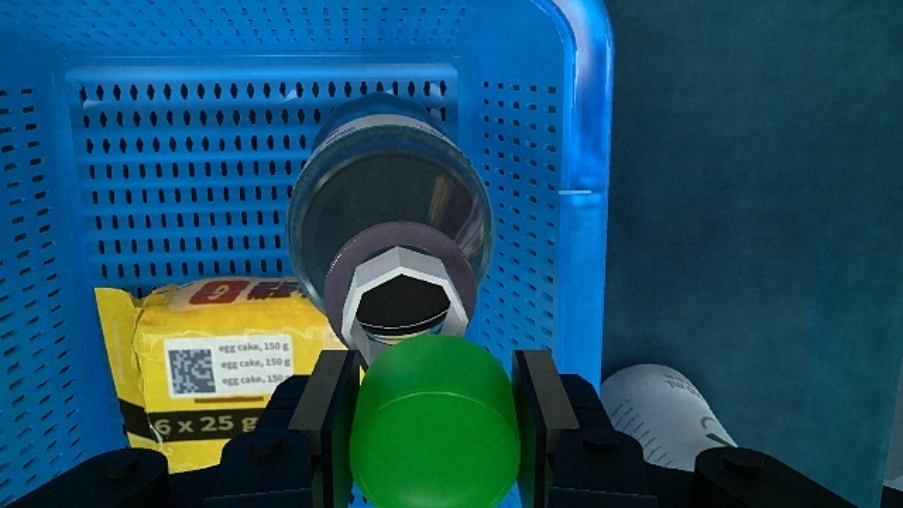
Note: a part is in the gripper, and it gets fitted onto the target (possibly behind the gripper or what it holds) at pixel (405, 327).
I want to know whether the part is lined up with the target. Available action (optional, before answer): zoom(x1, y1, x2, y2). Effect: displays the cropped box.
zoom(210, 148, 570, 508)
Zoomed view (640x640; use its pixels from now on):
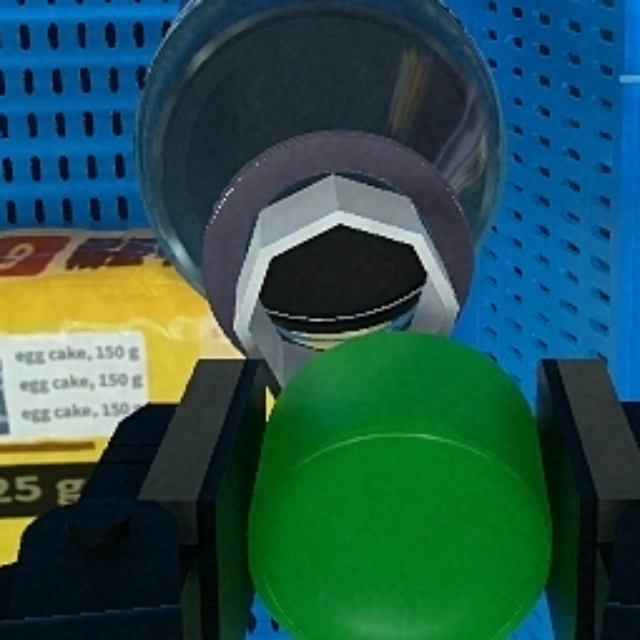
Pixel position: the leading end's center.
(401, 454)
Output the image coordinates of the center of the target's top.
(347, 319)
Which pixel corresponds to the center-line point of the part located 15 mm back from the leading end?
(400, 534)
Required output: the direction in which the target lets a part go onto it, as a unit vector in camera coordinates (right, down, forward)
[-0.10, -0.26, 0.96]
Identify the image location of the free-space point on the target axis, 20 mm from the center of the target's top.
(357, 388)
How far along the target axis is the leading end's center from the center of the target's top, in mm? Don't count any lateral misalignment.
6.8 mm
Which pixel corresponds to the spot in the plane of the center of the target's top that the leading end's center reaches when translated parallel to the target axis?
(396, 428)
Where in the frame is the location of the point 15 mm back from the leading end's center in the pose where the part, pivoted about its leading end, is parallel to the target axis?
(414, 519)
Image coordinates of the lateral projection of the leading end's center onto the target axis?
(350, 340)
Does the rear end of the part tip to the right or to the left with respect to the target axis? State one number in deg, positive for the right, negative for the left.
-6.5
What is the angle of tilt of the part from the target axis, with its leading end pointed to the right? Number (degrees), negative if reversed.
6.5
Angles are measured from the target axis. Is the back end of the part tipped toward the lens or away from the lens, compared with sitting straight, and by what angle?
Away from the lens, 5.5°
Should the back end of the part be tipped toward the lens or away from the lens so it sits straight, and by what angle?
Toward the lens, 5.5°
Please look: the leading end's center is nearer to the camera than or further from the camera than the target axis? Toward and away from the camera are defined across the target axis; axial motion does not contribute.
further
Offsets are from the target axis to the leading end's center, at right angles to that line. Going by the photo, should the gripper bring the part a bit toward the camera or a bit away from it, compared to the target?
A bit toward the camera, 14.3 mm.
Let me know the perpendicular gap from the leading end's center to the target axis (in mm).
14.7 mm
